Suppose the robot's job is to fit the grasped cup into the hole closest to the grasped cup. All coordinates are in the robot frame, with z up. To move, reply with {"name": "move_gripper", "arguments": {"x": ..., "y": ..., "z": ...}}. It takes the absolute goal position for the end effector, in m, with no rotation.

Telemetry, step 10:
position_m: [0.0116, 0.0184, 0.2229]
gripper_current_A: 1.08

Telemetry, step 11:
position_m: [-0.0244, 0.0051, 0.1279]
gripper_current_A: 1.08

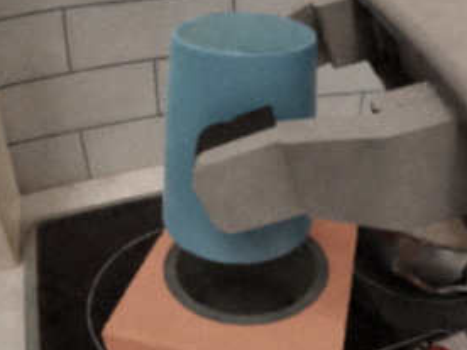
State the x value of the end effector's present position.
-0.0244
